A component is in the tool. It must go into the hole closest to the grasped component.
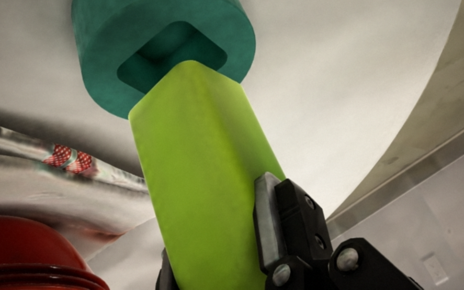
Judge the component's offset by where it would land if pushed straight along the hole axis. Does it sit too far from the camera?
No.
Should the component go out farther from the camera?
Yes
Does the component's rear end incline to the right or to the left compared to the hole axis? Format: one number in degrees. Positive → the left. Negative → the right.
-1
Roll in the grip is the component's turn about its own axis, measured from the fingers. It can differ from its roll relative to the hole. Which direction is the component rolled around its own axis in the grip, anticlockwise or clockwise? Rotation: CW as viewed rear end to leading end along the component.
anticlockwise
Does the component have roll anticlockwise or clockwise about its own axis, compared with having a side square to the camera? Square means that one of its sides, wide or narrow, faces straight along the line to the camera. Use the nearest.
anticlockwise
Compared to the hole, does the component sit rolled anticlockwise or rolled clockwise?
anticlockwise
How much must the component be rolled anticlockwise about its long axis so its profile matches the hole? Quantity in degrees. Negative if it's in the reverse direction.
-7
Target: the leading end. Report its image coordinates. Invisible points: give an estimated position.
(186, 102)
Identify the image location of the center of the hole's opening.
(173, 65)
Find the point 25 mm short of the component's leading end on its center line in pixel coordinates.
(203, 149)
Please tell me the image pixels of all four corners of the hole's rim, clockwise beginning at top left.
(109, 74), (179, 14), (233, 57), (169, 108)
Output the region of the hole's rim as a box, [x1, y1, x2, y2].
[109, 14, 233, 108]
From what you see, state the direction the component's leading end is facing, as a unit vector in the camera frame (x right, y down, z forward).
[-0.34, -0.75, 0.57]
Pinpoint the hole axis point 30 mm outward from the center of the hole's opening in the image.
(191, 116)
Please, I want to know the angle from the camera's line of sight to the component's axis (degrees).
50°
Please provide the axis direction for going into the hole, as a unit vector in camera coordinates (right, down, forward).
[-0.33, -0.75, 0.57]
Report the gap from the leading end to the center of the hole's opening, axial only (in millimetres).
23.2 mm
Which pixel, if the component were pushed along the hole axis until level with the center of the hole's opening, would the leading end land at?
(172, 63)
